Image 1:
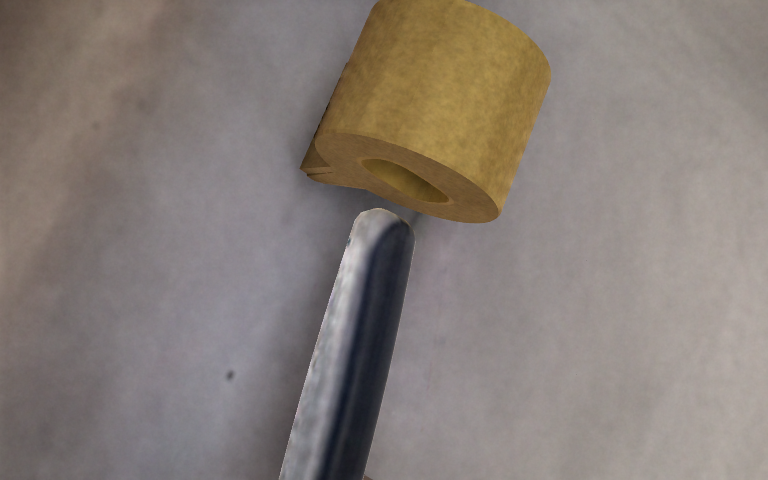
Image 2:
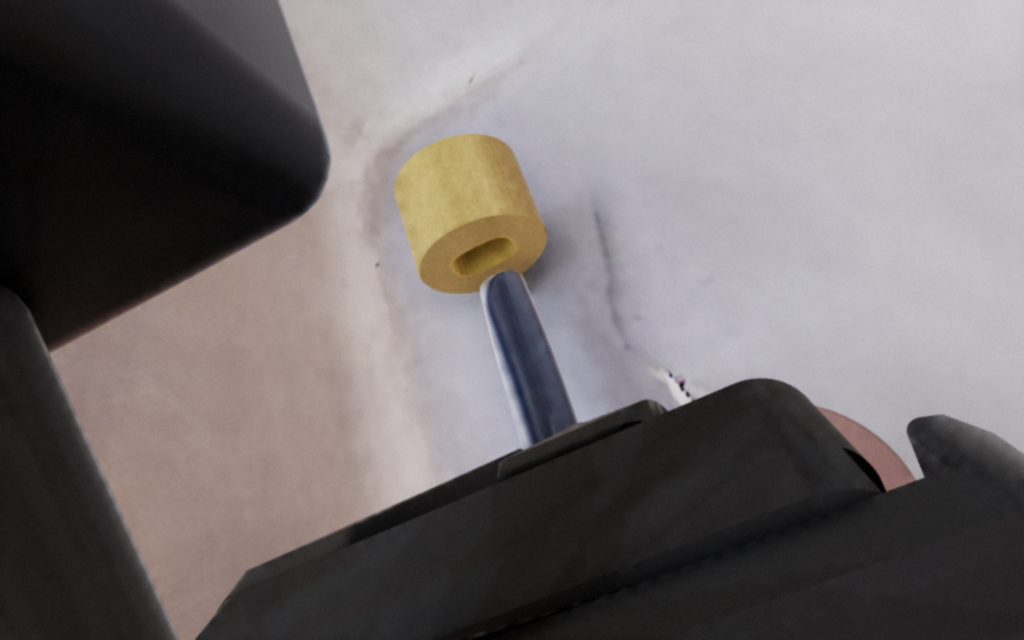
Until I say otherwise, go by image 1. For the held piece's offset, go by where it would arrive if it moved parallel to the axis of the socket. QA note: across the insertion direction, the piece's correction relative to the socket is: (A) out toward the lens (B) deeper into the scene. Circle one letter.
A
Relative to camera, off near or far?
Far
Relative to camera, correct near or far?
Near
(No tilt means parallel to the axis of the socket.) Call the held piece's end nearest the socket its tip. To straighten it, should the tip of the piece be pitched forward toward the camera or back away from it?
The tip should be pitched forward toward the camera.
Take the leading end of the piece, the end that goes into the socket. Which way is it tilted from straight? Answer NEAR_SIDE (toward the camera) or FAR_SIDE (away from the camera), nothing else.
FAR_SIDE
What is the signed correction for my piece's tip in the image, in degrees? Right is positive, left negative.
7°
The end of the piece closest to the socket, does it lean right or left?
It leans left.
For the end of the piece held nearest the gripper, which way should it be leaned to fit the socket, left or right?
left
